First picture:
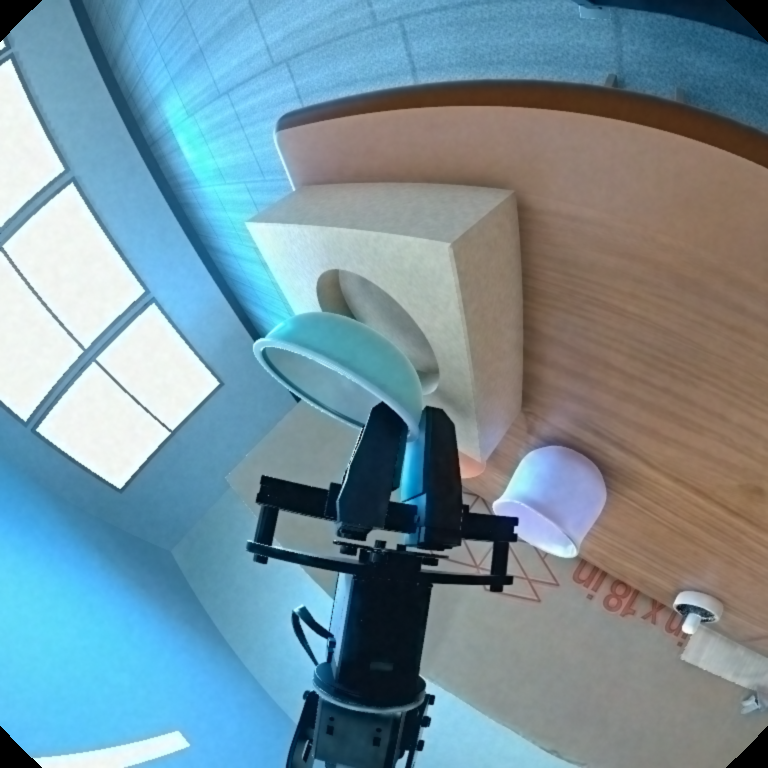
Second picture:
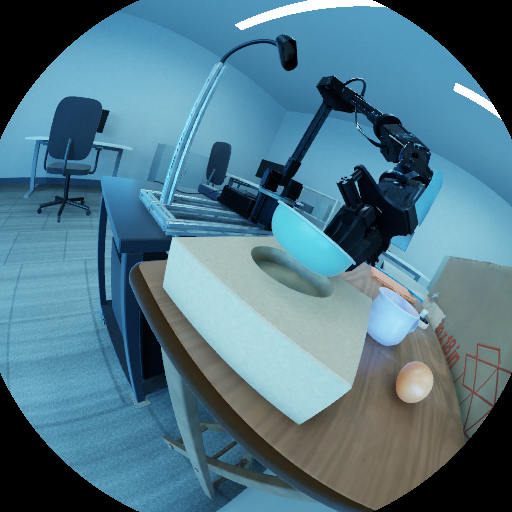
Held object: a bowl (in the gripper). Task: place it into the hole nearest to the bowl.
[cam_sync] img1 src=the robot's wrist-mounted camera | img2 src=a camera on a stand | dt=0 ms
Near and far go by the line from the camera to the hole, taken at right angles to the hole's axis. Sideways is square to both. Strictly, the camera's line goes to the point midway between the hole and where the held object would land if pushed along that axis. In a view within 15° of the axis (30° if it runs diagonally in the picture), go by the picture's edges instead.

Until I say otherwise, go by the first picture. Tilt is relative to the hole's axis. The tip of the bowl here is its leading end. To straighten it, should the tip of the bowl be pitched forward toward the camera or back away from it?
The tip should be pitched forward toward the camera.
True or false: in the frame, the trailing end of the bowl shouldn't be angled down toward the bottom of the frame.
True
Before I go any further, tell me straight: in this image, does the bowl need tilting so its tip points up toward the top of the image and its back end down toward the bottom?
No
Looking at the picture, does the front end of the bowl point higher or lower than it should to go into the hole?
higher
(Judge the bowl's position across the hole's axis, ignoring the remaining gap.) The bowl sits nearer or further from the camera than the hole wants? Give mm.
Nearer, 3.5 mm.
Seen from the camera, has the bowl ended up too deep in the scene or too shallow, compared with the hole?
Too shallow
